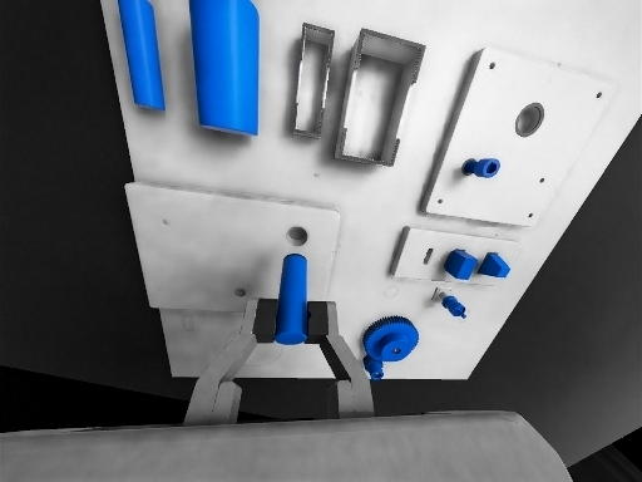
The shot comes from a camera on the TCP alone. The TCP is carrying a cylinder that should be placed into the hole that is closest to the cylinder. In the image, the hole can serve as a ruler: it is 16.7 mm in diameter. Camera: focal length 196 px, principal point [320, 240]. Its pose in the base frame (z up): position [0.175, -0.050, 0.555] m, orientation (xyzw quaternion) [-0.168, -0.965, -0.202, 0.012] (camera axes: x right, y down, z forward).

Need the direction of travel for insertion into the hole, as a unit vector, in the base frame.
[0.00, 0.00, -1.00]
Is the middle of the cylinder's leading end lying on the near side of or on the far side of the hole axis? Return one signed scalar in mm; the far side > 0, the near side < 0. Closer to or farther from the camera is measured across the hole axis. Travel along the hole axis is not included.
5
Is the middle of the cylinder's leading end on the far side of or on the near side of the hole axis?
far side
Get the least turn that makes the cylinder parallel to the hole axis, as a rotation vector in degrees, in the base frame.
[19, -9, 0]
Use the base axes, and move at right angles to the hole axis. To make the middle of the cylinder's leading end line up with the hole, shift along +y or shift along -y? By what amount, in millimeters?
-y, 4 mm
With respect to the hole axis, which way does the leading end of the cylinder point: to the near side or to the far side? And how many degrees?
near side, 21 degrees
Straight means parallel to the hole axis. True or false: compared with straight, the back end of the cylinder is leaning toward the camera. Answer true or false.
false
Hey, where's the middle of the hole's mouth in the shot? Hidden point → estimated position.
[296, 236]
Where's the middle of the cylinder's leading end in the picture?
[295, 261]
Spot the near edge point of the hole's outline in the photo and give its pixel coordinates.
[297, 226]
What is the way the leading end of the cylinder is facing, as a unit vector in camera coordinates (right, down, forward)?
[-0.05, -0.69, 0.72]
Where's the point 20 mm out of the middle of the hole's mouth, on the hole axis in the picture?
[296, 247]
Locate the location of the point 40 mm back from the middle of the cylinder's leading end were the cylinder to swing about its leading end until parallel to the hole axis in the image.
[292, 301]
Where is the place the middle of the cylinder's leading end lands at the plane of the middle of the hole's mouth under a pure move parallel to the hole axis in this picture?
[296, 242]
